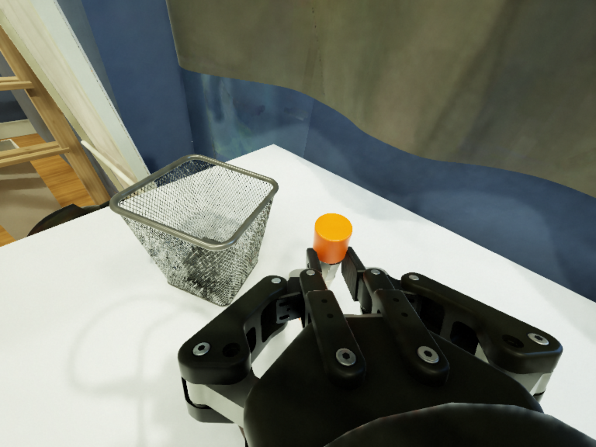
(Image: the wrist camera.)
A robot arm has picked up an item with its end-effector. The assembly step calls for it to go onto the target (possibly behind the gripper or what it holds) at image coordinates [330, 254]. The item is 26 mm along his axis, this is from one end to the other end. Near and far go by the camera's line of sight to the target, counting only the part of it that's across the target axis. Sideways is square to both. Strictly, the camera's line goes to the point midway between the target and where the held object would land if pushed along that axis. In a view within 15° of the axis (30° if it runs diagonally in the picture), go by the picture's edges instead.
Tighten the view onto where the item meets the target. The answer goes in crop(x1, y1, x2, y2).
crop(280, 200, 380, 300)
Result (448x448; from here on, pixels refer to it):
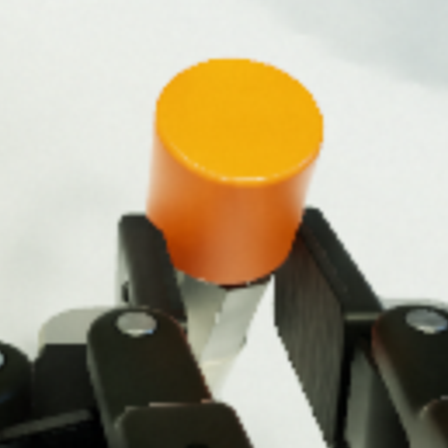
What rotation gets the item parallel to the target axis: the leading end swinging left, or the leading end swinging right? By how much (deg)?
6° left
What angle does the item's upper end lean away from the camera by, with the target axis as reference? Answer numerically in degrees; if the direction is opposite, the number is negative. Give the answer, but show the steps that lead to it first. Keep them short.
Leading end at (219, 222)
20 mm back along its center line: (234, 143)
If it were straight, that would be at (252, 135)
The difference has a component of 12.8 px closer to the camera
At about 4.5 px/mm, that's 12.8 / 4.5 = 2.8 mm
Its upper end leans asin(2.8 / 20) = 8° that way, so its leading end points farther from the camera
Final answer: -8
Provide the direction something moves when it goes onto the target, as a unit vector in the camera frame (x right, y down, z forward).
[-0.15, 0.72, 0.67]
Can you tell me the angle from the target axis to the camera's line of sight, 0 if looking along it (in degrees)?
43
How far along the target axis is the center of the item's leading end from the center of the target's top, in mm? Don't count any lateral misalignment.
4.9 mm
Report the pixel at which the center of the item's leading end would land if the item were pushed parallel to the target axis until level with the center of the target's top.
(212, 241)
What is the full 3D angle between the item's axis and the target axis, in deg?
10
